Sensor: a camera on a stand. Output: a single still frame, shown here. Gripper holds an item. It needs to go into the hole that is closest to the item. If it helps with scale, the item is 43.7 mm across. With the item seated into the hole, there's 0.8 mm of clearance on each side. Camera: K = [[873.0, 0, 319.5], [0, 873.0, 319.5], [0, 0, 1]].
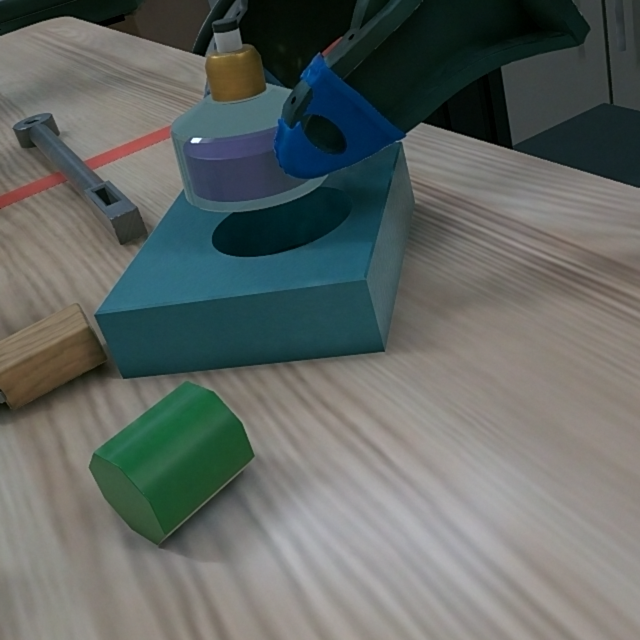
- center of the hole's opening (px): (281, 219)
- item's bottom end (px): (257, 183)
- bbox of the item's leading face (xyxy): [186, 157, 329, 213]
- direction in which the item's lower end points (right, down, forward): [0.16, 0.86, 0.48]
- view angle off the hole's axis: 67 deg
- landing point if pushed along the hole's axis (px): (270, 224)
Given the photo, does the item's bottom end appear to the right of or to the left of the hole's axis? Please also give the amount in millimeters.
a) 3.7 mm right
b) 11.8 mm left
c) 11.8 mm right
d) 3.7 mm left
d
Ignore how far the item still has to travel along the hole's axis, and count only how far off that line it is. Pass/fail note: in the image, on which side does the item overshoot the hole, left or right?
Left
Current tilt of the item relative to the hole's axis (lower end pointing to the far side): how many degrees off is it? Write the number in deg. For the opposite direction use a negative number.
-1
